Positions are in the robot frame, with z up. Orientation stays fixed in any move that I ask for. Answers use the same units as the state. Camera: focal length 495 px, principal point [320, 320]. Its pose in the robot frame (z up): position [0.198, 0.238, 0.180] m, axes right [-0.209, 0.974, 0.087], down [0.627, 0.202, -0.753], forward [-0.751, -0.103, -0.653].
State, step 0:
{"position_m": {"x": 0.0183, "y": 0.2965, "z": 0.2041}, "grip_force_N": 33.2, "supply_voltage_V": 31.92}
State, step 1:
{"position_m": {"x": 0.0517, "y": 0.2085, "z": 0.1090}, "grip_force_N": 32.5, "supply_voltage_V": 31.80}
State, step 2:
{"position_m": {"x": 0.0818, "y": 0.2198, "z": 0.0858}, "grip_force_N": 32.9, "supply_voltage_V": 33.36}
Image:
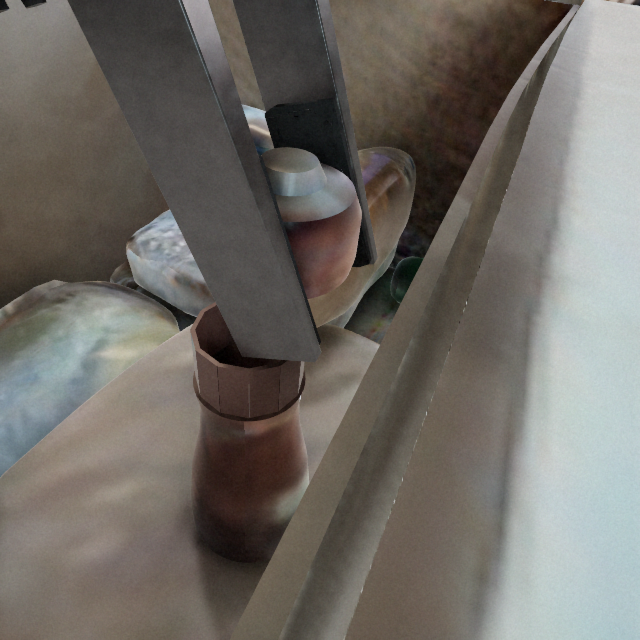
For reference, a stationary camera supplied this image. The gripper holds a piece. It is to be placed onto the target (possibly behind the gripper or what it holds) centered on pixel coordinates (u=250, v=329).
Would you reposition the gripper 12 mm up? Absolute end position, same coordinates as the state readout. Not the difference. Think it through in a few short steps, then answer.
Now at {"x": 0.0818, "y": 0.2198, "z": 0.0858}
Move by {"x": 0.0000, "y": 0.0000, "z": 0.0120}
x: 0.0818 + 0.0000 = 0.0818
y: 0.2198 + 0.0000 = 0.2198
z: 0.0858 + 0.0120 = 0.0978
Answer: {"x": 0.0818, "y": 0.2198, "z": 0.0978}
